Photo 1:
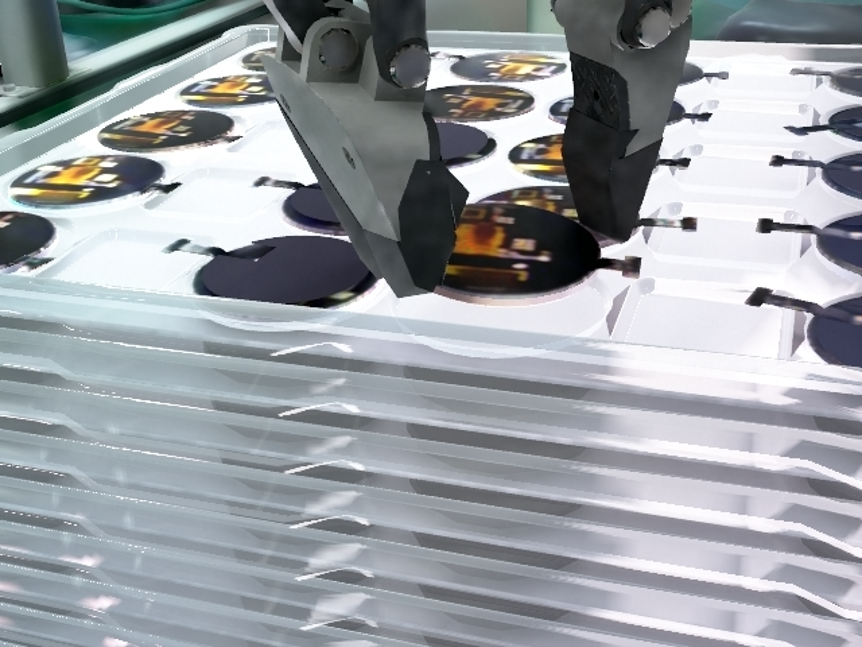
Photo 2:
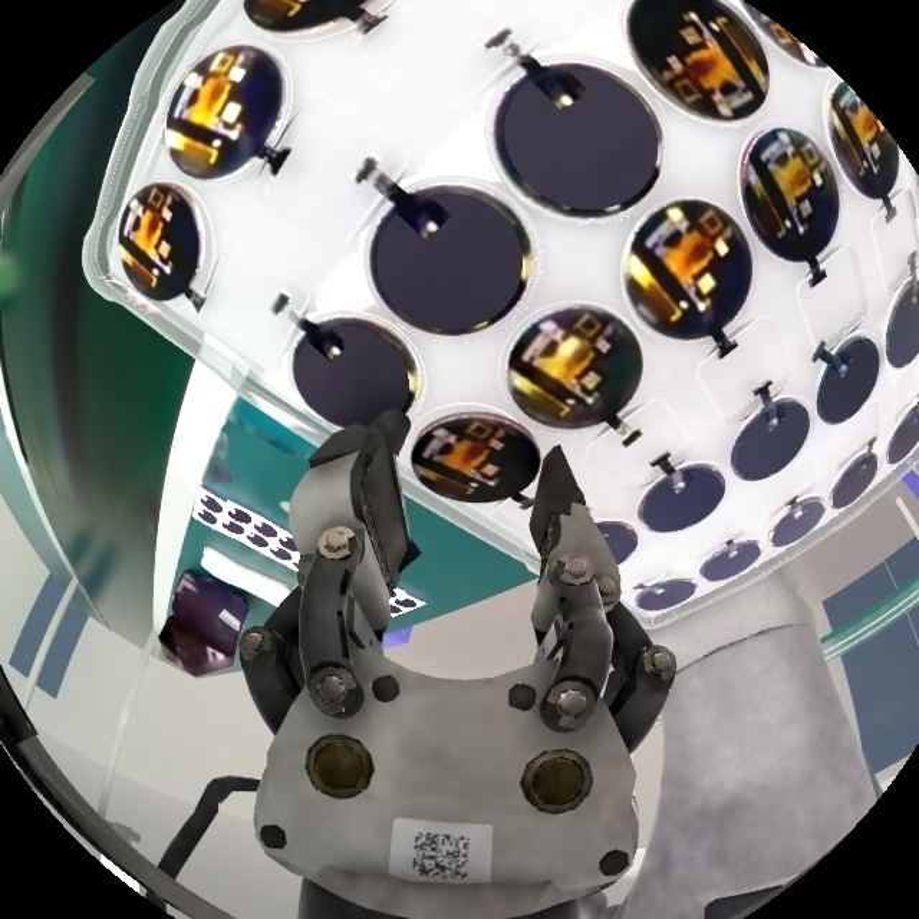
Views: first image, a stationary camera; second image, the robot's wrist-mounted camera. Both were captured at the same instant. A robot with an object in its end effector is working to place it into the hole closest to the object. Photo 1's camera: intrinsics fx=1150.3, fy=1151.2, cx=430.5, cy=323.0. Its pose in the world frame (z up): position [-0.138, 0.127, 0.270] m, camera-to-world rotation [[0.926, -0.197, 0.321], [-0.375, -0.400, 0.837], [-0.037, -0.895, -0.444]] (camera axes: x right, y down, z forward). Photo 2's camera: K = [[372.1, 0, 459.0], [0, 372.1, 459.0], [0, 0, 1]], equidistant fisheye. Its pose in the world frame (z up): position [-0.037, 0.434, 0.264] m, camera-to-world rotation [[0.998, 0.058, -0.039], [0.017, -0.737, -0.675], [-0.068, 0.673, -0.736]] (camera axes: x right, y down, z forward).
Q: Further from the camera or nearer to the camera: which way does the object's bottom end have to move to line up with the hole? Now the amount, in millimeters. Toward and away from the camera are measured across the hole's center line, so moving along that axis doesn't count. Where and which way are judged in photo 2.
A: 6 mm further

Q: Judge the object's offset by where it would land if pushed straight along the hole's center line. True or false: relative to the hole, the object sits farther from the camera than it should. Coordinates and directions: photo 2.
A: False

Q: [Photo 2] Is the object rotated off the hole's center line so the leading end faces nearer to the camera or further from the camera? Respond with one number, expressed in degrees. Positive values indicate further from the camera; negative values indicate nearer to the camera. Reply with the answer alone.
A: -6

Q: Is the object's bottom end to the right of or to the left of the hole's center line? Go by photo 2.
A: right

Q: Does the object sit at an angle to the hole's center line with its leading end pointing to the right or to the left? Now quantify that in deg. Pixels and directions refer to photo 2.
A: 1° left
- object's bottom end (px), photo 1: x=499, y=257
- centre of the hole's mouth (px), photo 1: x=499, y=296
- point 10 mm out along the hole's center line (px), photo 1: x=499, y=255
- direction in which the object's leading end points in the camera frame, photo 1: [-0.01, 0.85, 0.52]
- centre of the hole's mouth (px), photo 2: x=468, y=458
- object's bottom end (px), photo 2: x=475, y=459
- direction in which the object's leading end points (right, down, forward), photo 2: [0.05, -0.74, 0.66]
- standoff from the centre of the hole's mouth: 7 mm
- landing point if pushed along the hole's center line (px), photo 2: x=476, y=447
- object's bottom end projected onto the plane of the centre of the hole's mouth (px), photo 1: x=499, y=284

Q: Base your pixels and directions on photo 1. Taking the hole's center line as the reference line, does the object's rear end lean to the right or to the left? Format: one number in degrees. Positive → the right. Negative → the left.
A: 3

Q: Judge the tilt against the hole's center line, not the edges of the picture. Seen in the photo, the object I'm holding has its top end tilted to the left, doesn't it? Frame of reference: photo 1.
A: No

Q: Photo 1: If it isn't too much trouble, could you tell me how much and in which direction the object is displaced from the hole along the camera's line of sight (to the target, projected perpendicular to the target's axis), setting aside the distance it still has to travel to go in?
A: 7 mm away from the camera

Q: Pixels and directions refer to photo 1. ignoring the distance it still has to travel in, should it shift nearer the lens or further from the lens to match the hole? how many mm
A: nearer the lens, 7 mm
